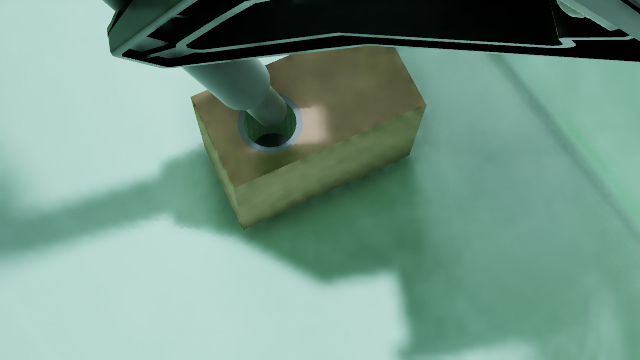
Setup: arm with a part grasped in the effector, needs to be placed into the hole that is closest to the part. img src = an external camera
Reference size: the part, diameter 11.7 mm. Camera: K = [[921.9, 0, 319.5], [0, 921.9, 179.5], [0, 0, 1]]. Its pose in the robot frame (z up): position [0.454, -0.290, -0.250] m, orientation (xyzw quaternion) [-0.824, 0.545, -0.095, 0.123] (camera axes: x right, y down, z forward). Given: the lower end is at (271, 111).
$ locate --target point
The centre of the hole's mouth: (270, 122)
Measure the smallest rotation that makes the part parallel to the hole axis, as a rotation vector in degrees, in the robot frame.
[10, 12, 0]
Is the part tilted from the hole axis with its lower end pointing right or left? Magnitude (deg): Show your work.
Lower end at (271, 111)
20 mm back along its center line: (247, 87)
If it were straight, that would be at (269, 76)
The difference has a component of 22.4 px left
At about 4.66 px/mm, that's 22.4 / 4.66 = 4.8 mm
Its tail end leans asin(4.8 / 20) = 14° that way, so its lower end points right
Final answer: Right, 14°
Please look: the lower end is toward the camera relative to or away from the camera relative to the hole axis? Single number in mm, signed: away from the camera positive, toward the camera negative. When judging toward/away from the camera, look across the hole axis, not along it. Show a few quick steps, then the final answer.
Lower end at (271, 111), hole at (270, 122)
Gap along the axis ≈ 3.3 mm
Pushed straight in, it lands at (272, 116)
Its miss has a component of 5.7 px away from the camera
Scale that way ≈ 3.9 px/mm
Offset = 5.7 / 3.9 = 1.5 mm
Final answer: 1.5
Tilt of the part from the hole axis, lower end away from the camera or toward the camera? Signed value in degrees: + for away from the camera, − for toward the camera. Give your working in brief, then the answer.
Lower end at (271, 111)
20 mm back along its center line: (247, 87)
If it were straight, that would be at (269, 76)
The difference has a component of 8.6 px toward the camera
At about 4.28 px/mm, that's 8.6 / 4.28 = 2.0 mm
Its tail end leans asin(2.0 / 20) = 6° that way, so its lower end points away from the camera
Final answer: 6
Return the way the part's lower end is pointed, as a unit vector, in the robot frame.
[0.20, -0.17, -0.97]
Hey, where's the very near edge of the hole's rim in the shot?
(272, 147)
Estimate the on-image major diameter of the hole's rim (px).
53 px
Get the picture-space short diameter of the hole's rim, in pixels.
49 px
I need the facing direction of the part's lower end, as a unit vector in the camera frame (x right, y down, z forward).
[0.21, 0.18, 0.96]
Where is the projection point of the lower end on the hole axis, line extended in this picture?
(269, 117)
